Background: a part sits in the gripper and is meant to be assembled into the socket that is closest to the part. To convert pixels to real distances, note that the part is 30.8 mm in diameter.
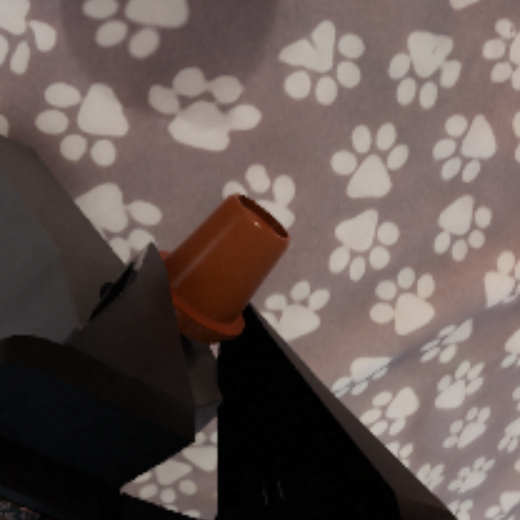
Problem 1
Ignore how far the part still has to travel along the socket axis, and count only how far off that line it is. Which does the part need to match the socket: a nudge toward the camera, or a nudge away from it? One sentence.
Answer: It needs a nudge toward the camera.

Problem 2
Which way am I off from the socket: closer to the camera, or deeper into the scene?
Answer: Deeper into the scene.

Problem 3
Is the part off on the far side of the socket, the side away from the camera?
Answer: Yes

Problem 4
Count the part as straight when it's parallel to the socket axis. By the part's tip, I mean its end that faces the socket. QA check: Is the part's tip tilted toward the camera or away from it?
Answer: The tip is tilted 6° away from the camera.

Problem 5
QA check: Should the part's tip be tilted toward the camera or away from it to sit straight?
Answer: The tip should be tilted 6° toward the camera.

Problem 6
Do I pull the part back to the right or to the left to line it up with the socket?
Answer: left
